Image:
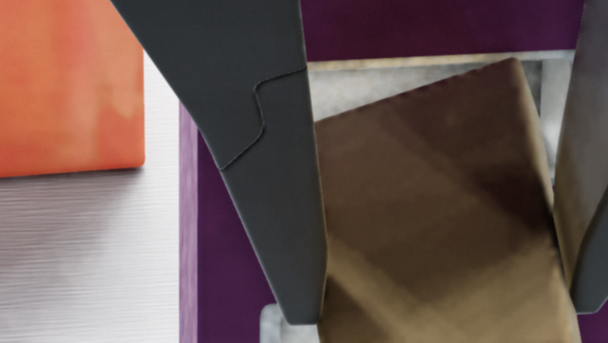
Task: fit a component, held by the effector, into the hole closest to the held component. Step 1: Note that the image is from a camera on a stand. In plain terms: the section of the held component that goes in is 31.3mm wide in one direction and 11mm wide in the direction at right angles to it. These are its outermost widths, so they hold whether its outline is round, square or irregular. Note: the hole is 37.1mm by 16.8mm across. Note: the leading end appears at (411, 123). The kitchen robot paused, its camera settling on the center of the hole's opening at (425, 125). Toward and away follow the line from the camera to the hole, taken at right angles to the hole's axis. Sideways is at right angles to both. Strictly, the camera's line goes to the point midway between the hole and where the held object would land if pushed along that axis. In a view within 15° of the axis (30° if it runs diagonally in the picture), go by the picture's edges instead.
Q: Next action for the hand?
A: Tilt the component's back end 6° right and 11° to the near side, pivoting on its leading end. Roll it 20° clockwise, as seen from its back end. Move the component 3.5 mm to the far side. Then push it straight in.

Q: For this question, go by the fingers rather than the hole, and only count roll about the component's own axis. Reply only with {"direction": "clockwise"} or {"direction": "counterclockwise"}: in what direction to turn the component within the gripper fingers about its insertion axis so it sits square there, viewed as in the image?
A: {"direction": "clockwise"}

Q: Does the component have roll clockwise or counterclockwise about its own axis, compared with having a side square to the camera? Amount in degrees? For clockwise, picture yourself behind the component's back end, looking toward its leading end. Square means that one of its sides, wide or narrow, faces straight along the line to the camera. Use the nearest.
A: counterclockwise, 4°
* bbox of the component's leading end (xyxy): [281, 51, 539, 193]
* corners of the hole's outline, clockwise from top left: (282, 71), (570, 57), (565, 177), (280, 192)
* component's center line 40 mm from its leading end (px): (463, 326)
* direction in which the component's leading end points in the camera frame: [-0.15, -0.58, 0.80]
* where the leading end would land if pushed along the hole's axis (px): (404, 107)
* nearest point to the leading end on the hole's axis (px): (432, 140)
